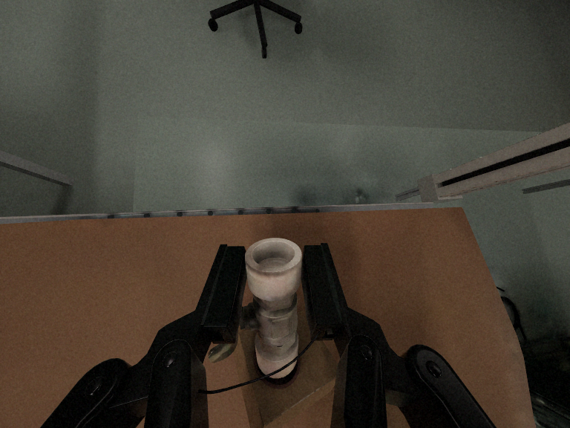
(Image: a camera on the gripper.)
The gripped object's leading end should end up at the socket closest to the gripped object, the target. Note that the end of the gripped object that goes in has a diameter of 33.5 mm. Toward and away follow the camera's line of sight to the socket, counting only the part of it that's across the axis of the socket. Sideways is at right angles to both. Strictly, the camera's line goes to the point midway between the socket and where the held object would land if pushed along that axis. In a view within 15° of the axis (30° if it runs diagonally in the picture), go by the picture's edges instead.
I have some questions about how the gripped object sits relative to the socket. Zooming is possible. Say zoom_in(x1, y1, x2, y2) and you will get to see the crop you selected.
zoom_in(180, 198, 410, 428)
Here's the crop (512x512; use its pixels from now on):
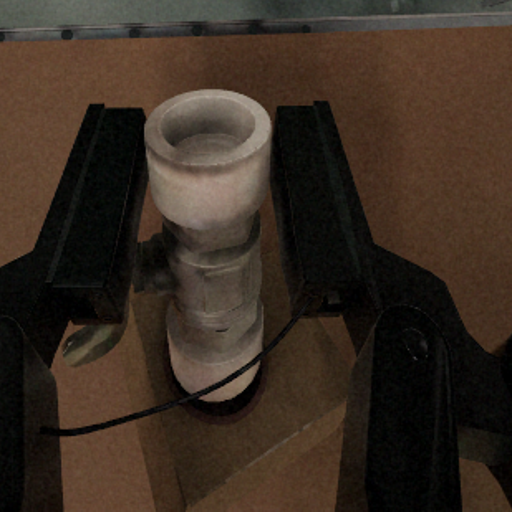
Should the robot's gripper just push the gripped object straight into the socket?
No. Tilt the gripped object's rear end 13° right and 6° farther from the camera, pivoting on its leading end. Shift the gripped object 1.3 mm right and 0.9 mm farther from the camera. Then guide it straight in.
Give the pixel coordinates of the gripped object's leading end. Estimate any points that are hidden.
(216, 345)
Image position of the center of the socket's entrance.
(216, 354)
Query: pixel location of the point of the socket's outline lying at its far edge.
(233, 311)
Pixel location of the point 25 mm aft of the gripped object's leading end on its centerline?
(214, 302)
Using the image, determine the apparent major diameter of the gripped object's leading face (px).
104
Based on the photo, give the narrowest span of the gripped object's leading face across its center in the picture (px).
91
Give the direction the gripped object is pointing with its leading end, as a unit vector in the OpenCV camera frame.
[0.00, 0.92, 0.40]
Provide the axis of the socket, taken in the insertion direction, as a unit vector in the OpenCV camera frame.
[-0.25, 0.89, 0.38]
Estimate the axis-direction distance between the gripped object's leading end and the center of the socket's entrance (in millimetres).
6.3
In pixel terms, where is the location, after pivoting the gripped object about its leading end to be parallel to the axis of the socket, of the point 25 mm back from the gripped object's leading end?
(233, 302)
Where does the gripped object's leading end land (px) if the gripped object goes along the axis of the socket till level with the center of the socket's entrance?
(212, 355)
